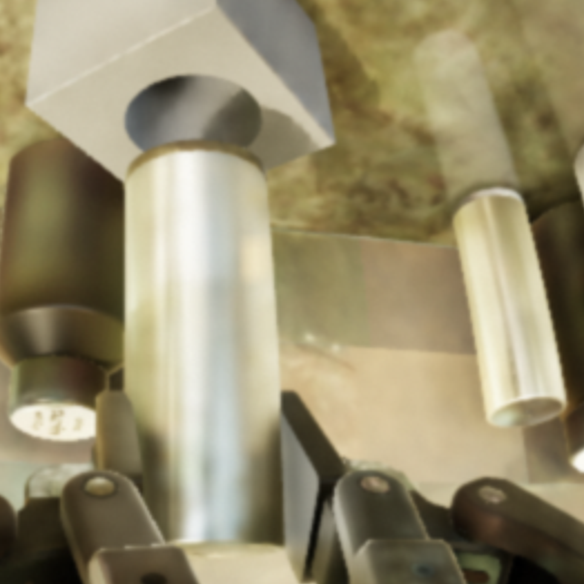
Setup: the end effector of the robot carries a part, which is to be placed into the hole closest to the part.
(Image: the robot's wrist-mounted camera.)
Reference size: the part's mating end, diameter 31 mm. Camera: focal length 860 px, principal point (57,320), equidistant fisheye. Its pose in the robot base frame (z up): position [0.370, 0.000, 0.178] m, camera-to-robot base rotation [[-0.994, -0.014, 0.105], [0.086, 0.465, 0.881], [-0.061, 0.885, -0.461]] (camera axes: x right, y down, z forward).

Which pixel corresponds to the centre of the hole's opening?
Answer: (193,122)
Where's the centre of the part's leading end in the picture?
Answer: (195,177)
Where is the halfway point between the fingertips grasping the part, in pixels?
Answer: (194,440)
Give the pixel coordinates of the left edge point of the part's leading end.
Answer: (124,180)
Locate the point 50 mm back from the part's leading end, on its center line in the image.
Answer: (202,400)
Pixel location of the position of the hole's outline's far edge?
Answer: (195,164)
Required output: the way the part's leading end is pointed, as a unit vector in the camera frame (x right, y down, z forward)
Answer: [0.03, -0.93, 0.36]
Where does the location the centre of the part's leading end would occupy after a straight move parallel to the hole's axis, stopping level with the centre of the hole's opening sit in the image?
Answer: (192,107)
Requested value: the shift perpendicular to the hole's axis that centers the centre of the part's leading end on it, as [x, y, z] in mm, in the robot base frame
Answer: [-0.4, 5.4, 0.0]
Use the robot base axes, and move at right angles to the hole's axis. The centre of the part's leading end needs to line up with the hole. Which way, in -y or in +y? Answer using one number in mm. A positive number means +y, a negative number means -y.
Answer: 5.4
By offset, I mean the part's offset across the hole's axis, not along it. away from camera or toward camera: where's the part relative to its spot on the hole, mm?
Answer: toward camera, 5.5 mm
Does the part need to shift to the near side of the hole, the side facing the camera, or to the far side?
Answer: far
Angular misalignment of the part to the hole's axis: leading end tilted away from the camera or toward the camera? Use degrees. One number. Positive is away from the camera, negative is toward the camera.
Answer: -7
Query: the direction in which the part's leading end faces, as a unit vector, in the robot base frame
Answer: [0.02, -0.11, -0.99]
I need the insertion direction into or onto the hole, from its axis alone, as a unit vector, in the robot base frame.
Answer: [0.00, 0.00, -1.00]
